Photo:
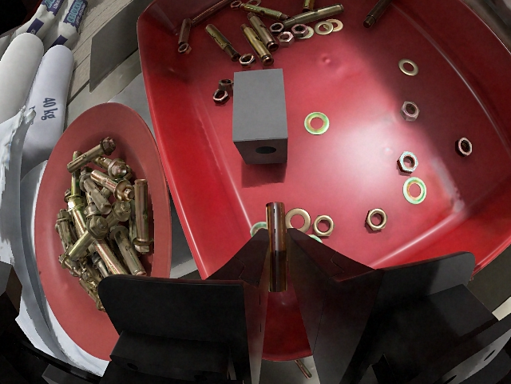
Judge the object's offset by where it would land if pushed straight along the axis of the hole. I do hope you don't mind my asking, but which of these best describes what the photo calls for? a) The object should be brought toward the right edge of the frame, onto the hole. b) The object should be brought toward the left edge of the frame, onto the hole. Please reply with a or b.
b
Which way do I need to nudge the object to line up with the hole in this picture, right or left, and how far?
Left, 3.9 mm
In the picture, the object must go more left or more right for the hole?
More left
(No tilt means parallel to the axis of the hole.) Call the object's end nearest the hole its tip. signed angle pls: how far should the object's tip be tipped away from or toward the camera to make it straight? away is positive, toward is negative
-7°
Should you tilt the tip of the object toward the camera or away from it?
toward
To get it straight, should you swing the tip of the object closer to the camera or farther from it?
closer
